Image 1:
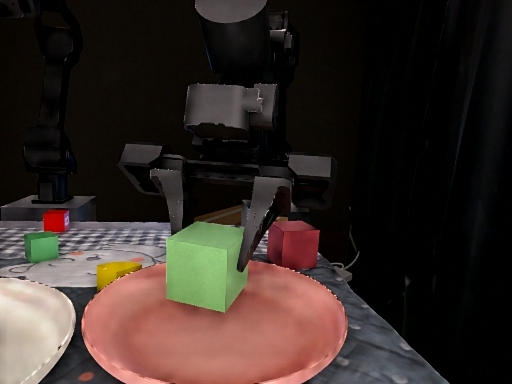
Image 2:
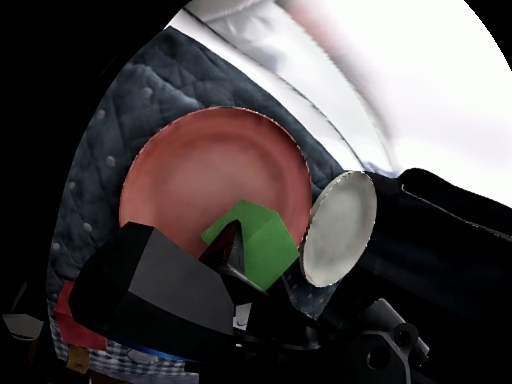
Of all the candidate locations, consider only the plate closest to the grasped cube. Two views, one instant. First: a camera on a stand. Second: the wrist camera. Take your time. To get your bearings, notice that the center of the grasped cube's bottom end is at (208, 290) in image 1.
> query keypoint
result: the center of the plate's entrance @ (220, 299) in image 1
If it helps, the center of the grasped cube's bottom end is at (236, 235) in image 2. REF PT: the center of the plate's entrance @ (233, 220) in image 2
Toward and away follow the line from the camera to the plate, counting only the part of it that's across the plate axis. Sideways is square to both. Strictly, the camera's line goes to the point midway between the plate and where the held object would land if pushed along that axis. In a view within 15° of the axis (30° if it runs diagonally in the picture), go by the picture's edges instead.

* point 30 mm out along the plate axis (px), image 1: (221, 263)
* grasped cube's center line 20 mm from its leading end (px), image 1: (209, 268)
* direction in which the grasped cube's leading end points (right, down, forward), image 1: [-0.05, 0.97, 0.22]
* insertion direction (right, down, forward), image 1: [-0.06, 0.99, 0.15]
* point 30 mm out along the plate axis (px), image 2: (249, 233)
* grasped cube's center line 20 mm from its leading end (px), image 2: (247, 243)
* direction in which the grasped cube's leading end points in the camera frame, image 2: [-0.54, -0.16, 0.83]
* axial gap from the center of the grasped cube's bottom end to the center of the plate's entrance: 2 mm
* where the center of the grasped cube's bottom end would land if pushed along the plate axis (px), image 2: (235, 234)
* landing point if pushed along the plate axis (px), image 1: (208, 293)
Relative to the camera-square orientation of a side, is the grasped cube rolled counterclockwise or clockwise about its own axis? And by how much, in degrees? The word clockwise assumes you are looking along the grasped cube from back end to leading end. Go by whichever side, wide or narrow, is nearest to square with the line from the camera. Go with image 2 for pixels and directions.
13 deg clockwise
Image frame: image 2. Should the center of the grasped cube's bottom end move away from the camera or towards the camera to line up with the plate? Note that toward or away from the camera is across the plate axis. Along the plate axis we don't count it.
towards
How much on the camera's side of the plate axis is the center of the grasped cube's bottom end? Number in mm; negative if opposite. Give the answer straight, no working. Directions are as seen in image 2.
-12
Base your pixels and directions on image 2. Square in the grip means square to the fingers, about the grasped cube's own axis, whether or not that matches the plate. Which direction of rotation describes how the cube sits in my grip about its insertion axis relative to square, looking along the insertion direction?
Clockwise
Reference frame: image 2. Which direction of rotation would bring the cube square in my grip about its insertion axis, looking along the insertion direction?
Counterclockwise
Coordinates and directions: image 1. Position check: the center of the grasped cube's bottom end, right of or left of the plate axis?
left
